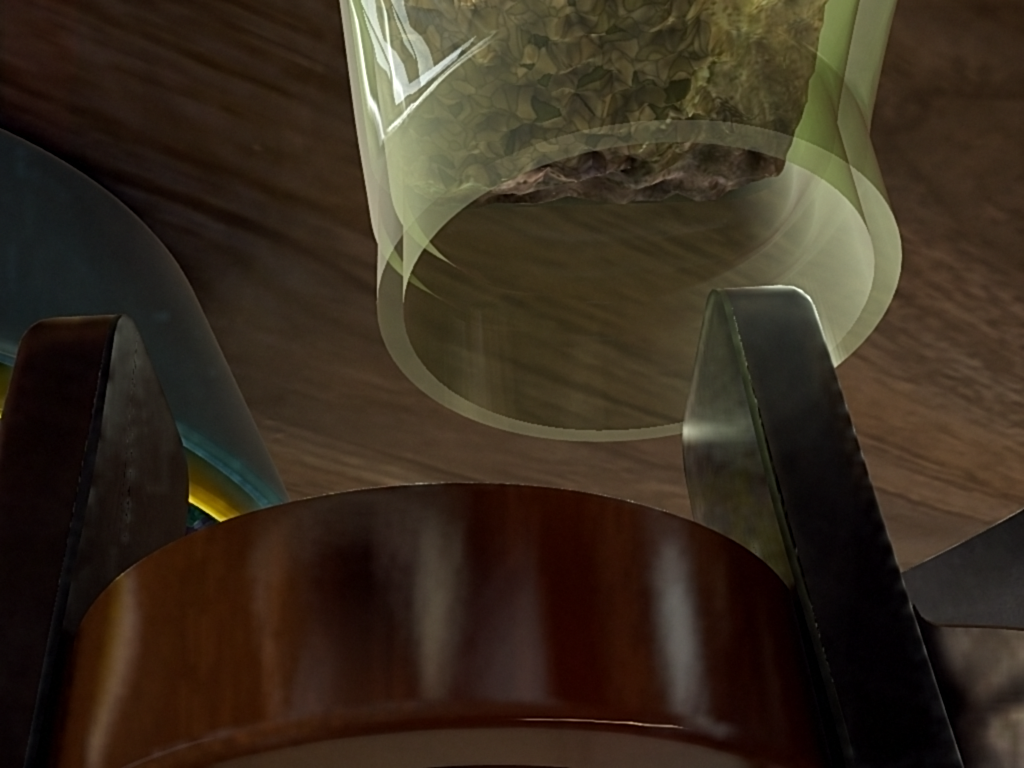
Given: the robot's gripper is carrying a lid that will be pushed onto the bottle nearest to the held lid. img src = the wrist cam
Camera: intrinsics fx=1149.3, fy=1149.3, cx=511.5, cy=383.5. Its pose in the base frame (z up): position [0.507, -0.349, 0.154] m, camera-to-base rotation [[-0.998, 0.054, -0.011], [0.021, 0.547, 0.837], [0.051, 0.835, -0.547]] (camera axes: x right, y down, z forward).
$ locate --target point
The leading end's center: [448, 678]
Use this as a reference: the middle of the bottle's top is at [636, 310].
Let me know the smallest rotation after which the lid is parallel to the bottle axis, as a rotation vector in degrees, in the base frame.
[-6, 1, 0]

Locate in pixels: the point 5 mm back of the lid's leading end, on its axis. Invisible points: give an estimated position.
[450, 755]

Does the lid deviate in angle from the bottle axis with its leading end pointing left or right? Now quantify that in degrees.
Left, 1°

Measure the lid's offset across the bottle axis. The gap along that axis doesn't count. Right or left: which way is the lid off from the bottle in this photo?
It's off to the left.

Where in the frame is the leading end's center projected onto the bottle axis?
[683, 650]

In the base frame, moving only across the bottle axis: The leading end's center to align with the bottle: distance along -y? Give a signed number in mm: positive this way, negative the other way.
2.6

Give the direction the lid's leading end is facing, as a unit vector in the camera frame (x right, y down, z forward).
[-0.07, -0.78, 0.63]

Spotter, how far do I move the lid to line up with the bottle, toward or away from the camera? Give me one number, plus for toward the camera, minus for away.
+2.0 mm

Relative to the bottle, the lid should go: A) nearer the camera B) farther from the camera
A

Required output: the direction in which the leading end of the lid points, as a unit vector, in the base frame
[0.02, 0.10, -1.00]

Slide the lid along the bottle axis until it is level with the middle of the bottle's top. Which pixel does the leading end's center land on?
[440, 341]

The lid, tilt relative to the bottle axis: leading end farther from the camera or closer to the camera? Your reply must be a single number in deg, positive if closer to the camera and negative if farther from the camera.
-6
